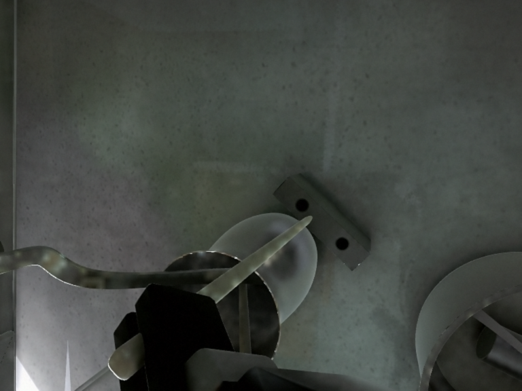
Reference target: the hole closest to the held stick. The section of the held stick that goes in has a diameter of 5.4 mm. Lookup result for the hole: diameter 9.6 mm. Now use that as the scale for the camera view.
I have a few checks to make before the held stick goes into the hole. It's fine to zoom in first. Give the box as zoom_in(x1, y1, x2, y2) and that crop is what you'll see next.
zoom_in(270, 170, 370, 270)
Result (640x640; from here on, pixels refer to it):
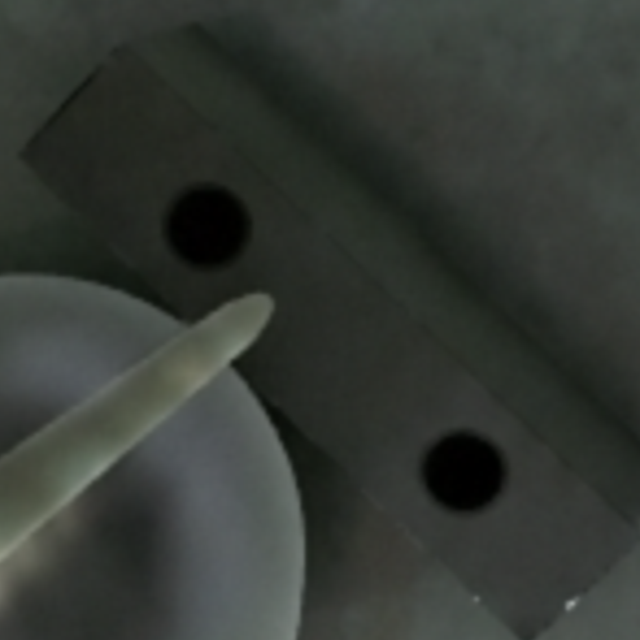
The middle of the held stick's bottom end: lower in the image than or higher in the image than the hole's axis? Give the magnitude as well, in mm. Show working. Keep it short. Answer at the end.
Leading end at (264, 303), hole at (206, 227)
Gap along the axis ≈ 9.5 mm
Pushed straight in, it lands at (275, 291)
Its miss has a component of 61.7 px down in the image
Scale that way ≈ 7.91 px/mm
Offset = 61.7 / 7.91 = 7.8 mm
Answer: Lower, 7.8 mm
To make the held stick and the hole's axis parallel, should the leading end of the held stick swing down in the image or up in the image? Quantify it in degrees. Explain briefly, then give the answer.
Leading end at (264, 303)
50 mm back along its center line: (175, 372)
If it were straight, that would be at (189, 378)
The difference has a component of 5.9 px up in the image
At about 9.66 px/mm, that's 5.9 / 9.66 = 0.6 mm
Its back end leans asin(0.6 / 50) = 1° that way, so its leading end points down in the image
Answer: Up, 1 degree
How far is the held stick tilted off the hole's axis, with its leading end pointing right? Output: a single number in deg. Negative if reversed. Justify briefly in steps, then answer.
Leading end at (264, 303)
50 mm back along its center line: (175, 372)
If it were straight, that would be at (189, 378)
The difference has a component of 14.3 px left
At about 9.76 px/mm, that's 14.3 / 9.76 = 1.5 mm
Its back end leans asin(1.5 / 50) = 2° that way, so its leading end points right
Answer: 2
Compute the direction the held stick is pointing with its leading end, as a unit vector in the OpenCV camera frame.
[0.30, -0.09, 0.95]
